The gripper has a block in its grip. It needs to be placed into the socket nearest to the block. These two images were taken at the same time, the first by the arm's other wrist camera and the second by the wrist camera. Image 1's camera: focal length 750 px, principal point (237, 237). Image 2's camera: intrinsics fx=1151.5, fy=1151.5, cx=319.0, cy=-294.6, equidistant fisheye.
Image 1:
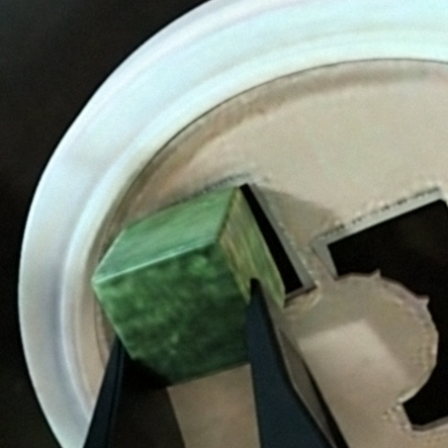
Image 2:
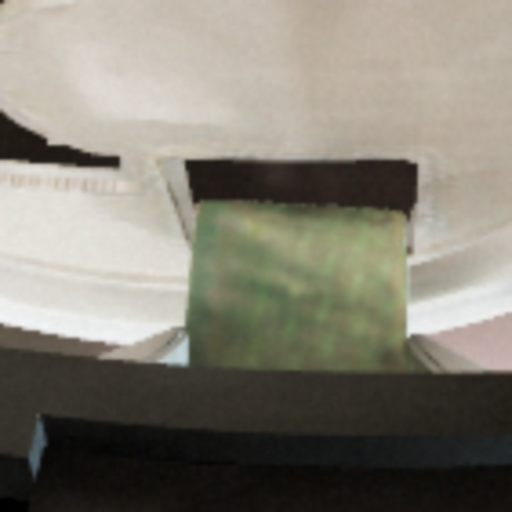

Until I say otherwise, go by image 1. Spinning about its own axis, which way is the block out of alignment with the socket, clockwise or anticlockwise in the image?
It's out clockwise.
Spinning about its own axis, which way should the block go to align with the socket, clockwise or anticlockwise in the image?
It should go anticlockwise.
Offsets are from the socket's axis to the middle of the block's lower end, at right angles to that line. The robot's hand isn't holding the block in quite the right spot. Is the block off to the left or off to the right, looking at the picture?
It's off to the left.
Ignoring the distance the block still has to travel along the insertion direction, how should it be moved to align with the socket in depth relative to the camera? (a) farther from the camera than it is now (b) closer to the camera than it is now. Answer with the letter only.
a
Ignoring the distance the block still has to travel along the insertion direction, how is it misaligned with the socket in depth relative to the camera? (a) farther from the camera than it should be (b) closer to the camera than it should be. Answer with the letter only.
b
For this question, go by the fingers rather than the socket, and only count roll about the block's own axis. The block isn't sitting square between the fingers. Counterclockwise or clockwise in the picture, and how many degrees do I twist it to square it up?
Counterclockwise, 2°
